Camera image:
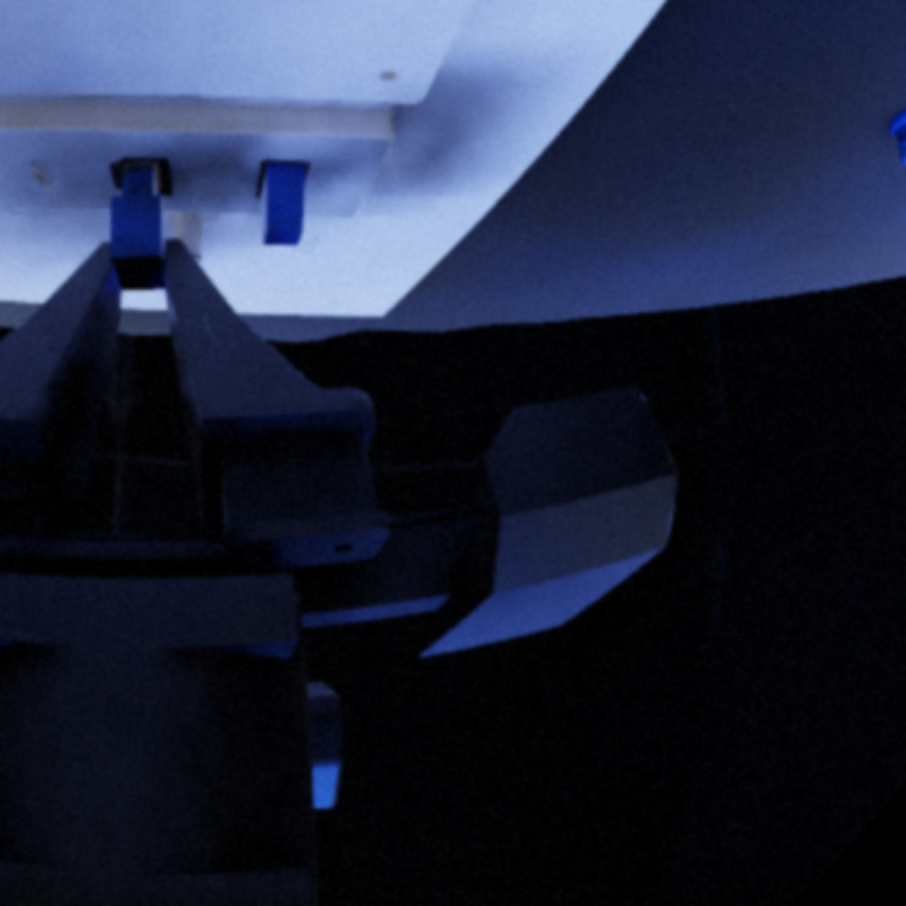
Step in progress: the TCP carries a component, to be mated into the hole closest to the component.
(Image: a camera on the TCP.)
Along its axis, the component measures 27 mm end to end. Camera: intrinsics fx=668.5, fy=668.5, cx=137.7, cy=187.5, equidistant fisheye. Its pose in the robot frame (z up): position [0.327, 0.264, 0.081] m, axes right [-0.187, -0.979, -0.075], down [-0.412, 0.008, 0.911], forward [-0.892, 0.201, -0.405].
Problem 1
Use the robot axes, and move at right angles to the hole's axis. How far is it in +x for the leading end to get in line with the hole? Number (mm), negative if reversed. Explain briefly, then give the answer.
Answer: Move right ≈ 0.5 mm, along [-0.22, -0.98, 0.00]
Move away from the camera ≈ 1.9 mm, along [-0.98, 0.22, 0.00]
x: 0.5 × -0.22 + 1.9 × -0.98 = -2.0 mm
=> -2.0

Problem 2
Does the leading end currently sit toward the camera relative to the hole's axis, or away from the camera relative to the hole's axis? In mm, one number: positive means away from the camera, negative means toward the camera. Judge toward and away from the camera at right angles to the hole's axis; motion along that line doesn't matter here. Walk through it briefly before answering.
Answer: Leading end at [140, 180], hole at [142, 177]
Gap along the axis ≈ 2.0 mm
Pushed straight in, it lands at [141, 174]
Its miss has a component of 3.0 px toward the camera
Scale that way ≈ 1.59 px/mm
Offset = 3.0 / 1.59 = 1.9 mm
=> -1.9

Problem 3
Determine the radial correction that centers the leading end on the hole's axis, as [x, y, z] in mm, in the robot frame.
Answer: [-2.0, -0.1, 0.0]

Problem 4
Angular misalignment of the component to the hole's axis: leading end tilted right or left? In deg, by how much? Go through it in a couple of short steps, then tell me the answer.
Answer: Leading end at [140, 180]
20 mm back along its center line: [140, 250]
If it were straight, that would be at [134, 253]
The difference has a component of 5.5 px right
At about 4.01 px/mm, that's 5.5 / 4.01 = 1.4 mm
Its back end leans asin(1.4 / 20) = 4° that way, so its leading end points left
=> Left, 4°

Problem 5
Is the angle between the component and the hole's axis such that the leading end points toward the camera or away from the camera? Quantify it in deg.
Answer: Away, 7°

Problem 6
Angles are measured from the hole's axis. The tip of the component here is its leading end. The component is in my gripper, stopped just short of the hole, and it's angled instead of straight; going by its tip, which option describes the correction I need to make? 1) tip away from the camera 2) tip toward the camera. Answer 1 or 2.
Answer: 2

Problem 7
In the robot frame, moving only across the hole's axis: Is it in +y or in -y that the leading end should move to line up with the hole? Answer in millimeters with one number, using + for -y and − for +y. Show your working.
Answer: Move right ≈ 0.5 mm, along [-0.22, -0.98, 0.00]
Move away from the camera ≈ 1.9 mm, along [-0.98, 0.22, 0.00]
y: 0.5 × -0.98 + 1.9 × 0.22 = -0.1 mm
=> +0.1

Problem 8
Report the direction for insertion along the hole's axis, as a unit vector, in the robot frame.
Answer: [0.00, 0.00, -1.00]

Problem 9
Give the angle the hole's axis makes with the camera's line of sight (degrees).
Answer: 65°
